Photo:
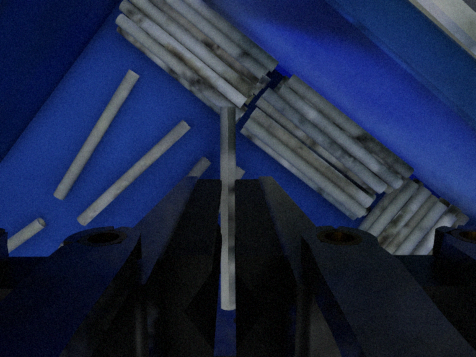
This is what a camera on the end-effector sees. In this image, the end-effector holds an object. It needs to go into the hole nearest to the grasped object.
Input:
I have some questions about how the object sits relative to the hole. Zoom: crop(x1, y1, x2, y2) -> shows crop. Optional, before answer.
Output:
crop(160, 200, 310, 350)
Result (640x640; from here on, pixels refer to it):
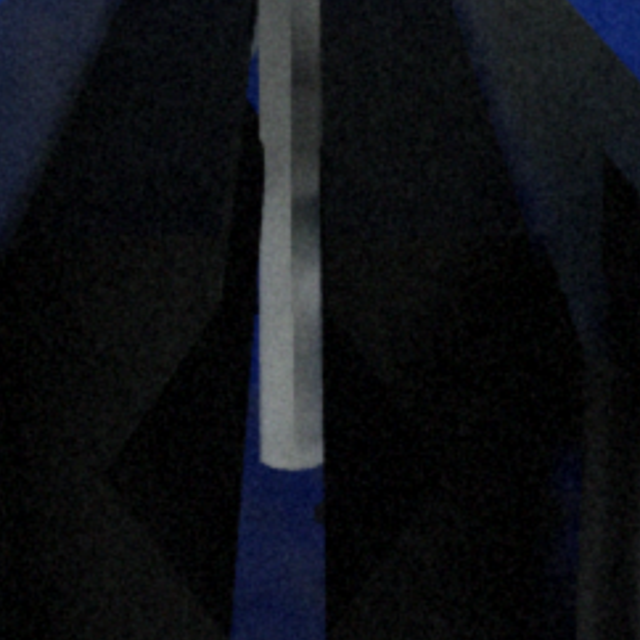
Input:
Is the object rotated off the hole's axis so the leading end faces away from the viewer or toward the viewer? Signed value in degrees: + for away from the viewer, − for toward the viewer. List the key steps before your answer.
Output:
If it were straight, the object would be seen about 67° from end-on
It's seen about 70° from end-on
Its back end leans 70 - 67 = 3° away from the viewer, so its leading end points toward the viewer
Answer: -3
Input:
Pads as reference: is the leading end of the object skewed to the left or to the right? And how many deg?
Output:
0 degrees
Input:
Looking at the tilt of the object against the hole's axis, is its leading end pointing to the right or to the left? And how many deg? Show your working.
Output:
Leading end at x=293, y=457
30 mm back along its center line: x=290, y=47
If it were straight, that would be at x=279, y=51
The difference has a component of 10.6 px to the right
At about 13.89 px/mm, that's 10.6 / 13.89 = 0.8 mm
Its back end leans asin(0.8 / 30) = 2° that way, so its leading end points to the left
Answer: 2 degrees left
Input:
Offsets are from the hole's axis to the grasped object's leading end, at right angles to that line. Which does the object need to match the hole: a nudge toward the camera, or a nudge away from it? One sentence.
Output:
It needs a nudge away from the camera.
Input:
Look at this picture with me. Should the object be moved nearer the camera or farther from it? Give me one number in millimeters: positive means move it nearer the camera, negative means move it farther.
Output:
-4.5 mm
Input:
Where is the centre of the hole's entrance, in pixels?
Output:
x=360, y=511
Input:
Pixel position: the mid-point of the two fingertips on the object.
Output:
x=292, y=44
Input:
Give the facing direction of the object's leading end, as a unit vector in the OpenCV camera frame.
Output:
[0.01, 1.00, 0.03]
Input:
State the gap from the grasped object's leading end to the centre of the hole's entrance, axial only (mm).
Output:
6.4
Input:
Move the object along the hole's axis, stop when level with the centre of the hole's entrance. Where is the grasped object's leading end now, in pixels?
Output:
x=296, y=541
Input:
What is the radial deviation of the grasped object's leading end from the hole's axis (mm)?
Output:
6.6
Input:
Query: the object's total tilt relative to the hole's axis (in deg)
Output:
4
